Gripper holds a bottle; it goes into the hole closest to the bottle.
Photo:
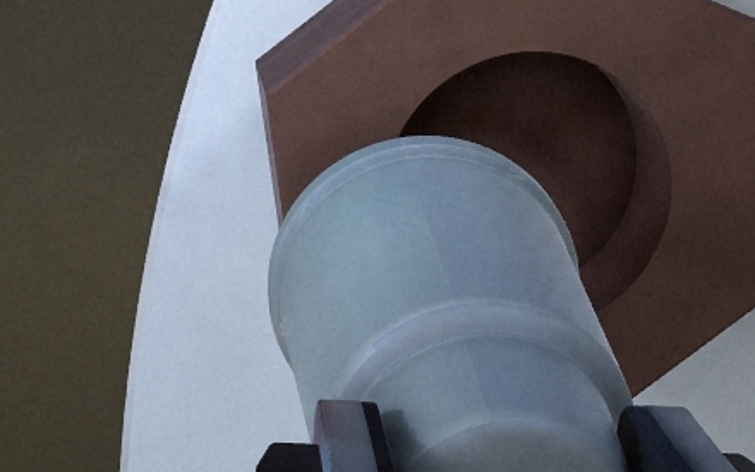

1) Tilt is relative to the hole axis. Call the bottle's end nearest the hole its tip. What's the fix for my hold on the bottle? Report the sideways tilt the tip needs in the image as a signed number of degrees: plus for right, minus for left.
-2.0°
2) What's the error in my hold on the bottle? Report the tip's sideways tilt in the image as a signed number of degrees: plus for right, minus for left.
2.0°
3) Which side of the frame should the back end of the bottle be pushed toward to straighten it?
Right
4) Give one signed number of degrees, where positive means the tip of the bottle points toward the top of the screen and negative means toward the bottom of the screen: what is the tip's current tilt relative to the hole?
3.6
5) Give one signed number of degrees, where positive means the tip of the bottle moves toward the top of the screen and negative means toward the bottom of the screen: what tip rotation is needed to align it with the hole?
-3.6
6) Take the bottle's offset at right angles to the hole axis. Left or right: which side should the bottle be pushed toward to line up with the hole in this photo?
right
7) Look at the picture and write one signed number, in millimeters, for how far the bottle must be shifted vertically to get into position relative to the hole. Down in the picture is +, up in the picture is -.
-6.6 mm
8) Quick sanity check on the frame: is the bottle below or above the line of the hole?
Below
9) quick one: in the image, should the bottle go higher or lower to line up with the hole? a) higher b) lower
a
